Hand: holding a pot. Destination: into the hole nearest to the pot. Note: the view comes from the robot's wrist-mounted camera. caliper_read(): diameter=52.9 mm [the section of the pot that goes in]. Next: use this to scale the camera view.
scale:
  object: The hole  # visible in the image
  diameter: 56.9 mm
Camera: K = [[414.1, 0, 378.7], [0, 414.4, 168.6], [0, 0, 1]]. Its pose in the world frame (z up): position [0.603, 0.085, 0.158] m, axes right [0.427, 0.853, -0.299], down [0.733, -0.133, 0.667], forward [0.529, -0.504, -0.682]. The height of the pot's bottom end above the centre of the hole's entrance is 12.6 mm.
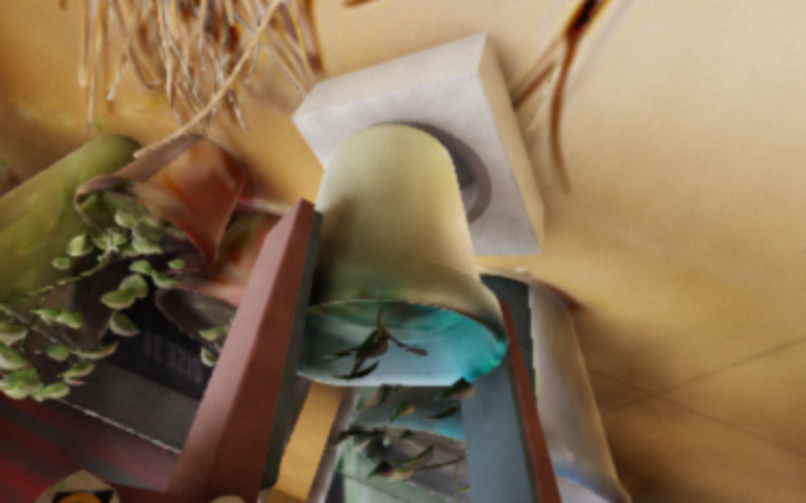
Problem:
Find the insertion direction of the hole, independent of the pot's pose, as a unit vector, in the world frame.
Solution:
[0.00, 0.00, -1.00]

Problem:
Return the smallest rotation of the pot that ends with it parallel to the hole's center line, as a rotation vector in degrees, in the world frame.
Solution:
[13, -8, 0]

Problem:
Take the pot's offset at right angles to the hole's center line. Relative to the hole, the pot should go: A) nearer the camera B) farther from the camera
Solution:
B

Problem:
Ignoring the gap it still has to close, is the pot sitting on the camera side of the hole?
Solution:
Yes

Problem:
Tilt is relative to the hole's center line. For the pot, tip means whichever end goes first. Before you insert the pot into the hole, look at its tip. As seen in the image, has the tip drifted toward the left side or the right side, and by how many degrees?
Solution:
The left side, 15 degrees

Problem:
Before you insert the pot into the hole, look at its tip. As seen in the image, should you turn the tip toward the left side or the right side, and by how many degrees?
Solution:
The right side, 15 degrees
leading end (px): [390, 169]
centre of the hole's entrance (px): [413, 182]
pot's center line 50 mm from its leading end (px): [386, 281]
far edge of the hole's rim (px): [398, 218]
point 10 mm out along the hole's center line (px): [407, 198]
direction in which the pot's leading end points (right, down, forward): [0.04, -0.71, 0.70]
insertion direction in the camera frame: [0.30, -0.67, 0.68]
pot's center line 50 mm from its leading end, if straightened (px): [346, 273]
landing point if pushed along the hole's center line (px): [398, 149]
